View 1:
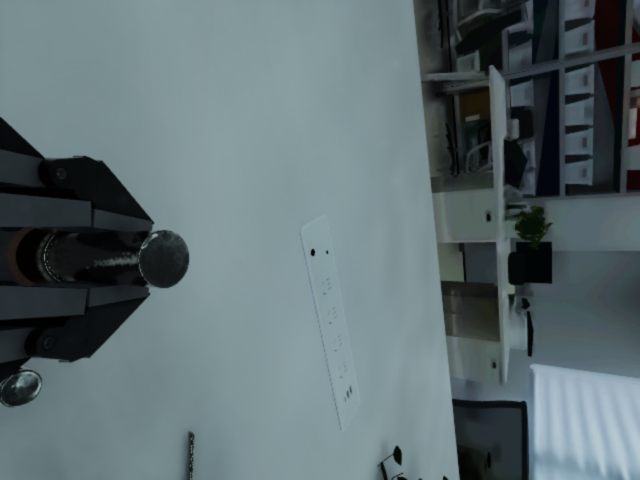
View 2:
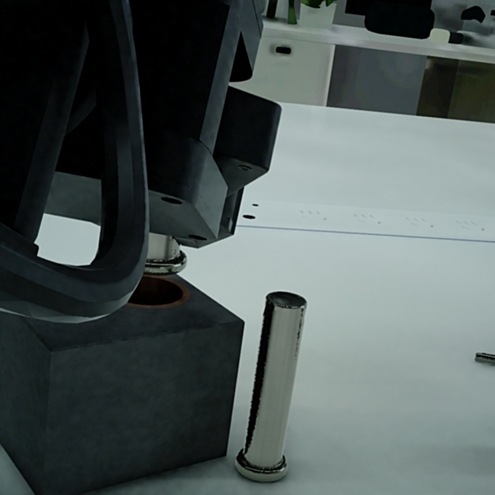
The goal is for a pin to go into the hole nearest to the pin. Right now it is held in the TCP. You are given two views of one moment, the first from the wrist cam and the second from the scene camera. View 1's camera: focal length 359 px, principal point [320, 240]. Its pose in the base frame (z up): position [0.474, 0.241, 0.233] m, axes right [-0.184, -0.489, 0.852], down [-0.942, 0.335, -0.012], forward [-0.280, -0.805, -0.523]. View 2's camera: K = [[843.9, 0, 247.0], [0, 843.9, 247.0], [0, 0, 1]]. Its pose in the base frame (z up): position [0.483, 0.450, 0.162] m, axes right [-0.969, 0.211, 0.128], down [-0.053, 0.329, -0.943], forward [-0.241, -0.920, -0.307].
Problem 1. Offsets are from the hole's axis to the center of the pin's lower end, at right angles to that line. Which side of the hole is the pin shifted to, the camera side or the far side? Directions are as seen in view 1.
The far side, 2.2 mm.

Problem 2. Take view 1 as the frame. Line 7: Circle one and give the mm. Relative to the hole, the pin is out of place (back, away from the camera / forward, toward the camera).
Back, away from the camera, 2.2 mm

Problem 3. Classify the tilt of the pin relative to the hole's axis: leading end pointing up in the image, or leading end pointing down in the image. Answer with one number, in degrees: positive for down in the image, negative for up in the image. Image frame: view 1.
0

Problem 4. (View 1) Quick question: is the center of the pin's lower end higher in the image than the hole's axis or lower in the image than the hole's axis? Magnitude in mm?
0.4 mm lower

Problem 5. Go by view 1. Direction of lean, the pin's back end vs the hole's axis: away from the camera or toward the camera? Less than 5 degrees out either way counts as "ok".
ok

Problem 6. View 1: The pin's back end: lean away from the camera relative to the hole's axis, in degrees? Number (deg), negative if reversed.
1
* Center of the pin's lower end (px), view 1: [70, 256]
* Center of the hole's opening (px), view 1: [54, 255]
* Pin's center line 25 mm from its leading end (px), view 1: [101, 257]
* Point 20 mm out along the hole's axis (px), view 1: [77, 255]
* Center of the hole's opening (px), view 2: [144, 290]
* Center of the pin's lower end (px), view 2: [149, 264]
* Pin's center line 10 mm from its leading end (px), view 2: [152, 237]
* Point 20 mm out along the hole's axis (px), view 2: [149, 236]
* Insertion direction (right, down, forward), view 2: [-0.13, 0.94, 0.31]
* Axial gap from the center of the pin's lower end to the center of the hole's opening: 9.1 mm
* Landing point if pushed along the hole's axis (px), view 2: [147, 288]
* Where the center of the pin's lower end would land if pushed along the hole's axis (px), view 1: [60, 256]

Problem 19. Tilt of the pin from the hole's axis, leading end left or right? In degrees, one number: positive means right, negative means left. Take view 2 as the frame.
0
